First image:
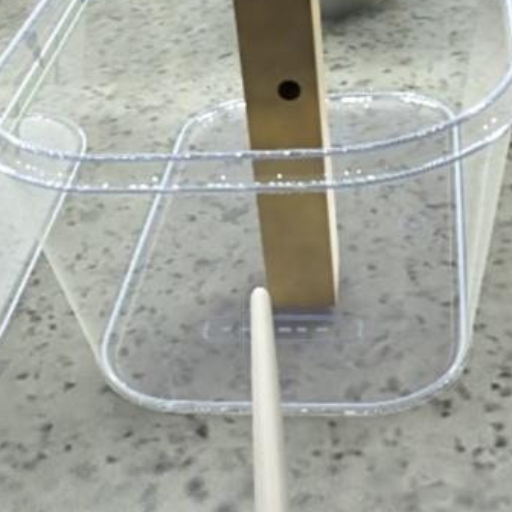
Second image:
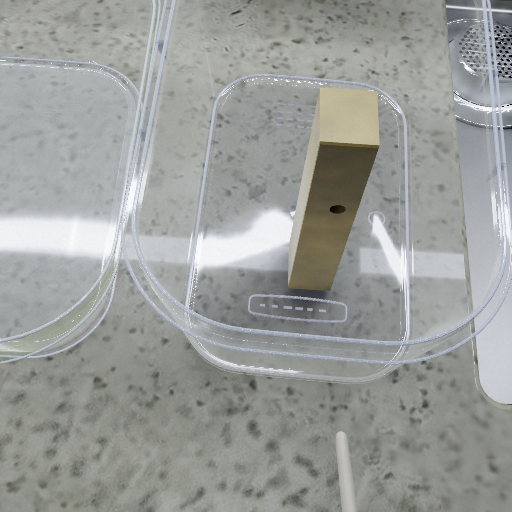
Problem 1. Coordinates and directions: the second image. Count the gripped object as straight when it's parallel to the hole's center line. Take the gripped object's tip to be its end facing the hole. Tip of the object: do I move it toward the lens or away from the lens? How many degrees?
Away from the lens, 6°
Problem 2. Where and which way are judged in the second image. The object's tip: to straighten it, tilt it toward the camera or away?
Away, by 6°.
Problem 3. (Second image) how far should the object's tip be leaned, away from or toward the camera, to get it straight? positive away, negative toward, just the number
+6°
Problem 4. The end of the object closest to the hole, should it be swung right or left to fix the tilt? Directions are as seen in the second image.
It should be swung right.
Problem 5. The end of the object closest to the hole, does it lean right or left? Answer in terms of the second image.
It leans left.
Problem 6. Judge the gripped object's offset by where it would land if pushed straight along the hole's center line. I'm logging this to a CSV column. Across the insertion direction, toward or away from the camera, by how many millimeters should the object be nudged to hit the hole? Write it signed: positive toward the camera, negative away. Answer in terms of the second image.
-0.8
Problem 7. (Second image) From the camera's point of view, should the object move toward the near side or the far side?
Toward the far side.
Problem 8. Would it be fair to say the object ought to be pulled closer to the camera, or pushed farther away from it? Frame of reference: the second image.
pushed
